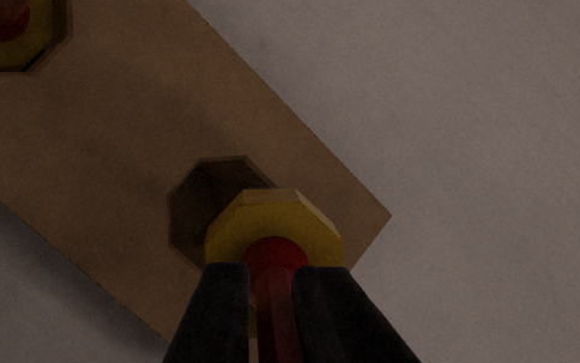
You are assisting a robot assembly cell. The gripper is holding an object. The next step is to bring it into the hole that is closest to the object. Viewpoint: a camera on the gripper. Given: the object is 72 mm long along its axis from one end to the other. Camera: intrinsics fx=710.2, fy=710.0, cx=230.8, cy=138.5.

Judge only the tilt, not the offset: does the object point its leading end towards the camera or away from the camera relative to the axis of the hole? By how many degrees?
away, 20 deg
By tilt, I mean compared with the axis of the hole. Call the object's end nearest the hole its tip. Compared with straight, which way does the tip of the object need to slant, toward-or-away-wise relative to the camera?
Toward the camera
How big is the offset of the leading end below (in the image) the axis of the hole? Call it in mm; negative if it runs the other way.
-0.6
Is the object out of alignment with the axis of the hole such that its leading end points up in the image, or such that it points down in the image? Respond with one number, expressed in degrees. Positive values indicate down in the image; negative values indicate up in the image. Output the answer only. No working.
-12
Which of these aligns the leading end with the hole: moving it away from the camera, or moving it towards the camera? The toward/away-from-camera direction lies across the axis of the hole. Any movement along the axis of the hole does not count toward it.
towards
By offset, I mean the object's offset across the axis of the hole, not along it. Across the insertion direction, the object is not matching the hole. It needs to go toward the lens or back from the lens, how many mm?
Toward the lens, 1.6 mm.
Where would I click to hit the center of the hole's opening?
(224, 216)
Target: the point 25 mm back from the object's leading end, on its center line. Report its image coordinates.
(272, 262)
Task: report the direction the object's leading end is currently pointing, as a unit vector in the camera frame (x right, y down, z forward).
[0.02, -0.10, 1.00]
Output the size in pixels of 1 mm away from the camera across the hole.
4.3
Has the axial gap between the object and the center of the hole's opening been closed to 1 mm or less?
no
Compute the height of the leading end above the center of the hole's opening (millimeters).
18.6 mm
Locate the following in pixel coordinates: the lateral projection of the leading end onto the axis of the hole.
(259, 228)
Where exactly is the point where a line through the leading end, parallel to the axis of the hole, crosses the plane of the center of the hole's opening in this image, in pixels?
(232, 215)
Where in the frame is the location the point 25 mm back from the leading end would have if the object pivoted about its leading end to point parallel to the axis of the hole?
(332, 248)
